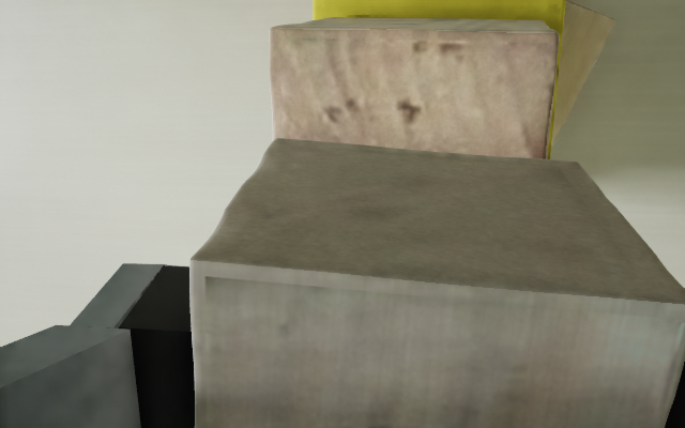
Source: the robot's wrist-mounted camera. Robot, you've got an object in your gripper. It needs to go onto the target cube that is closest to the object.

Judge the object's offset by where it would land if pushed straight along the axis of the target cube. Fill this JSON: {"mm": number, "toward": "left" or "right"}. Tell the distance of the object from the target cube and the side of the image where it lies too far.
{"mm": 7.7, "toward": "right"}

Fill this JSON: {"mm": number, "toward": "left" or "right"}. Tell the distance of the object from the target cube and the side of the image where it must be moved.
{"mm": 7.7, "toward": "left"}

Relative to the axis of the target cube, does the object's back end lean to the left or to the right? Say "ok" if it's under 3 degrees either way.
right

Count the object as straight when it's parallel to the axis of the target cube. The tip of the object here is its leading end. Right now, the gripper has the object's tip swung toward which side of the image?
Left

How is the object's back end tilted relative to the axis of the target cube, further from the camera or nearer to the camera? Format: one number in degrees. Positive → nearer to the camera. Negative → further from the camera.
0.0

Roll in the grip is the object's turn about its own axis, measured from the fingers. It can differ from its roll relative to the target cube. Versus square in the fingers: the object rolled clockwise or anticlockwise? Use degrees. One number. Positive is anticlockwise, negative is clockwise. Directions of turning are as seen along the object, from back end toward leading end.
-2.6

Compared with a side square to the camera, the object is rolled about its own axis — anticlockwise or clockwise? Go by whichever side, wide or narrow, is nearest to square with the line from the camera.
clockwise

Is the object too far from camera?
Yes

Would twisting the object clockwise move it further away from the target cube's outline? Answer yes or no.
Yes

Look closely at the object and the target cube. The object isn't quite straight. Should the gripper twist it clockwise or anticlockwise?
anticlockwise

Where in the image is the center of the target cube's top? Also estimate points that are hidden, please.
[403, 171]

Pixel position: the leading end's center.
[410, 285]

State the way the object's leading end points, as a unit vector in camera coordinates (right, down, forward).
[0.08, -0.35, 0.93]

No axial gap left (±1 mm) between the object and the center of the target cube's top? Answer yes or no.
no

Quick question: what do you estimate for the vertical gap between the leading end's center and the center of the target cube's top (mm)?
30.7

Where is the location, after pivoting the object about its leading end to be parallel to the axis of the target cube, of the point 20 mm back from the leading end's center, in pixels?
[389, 353]

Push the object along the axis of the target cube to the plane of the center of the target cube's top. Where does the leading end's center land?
[430, 219]
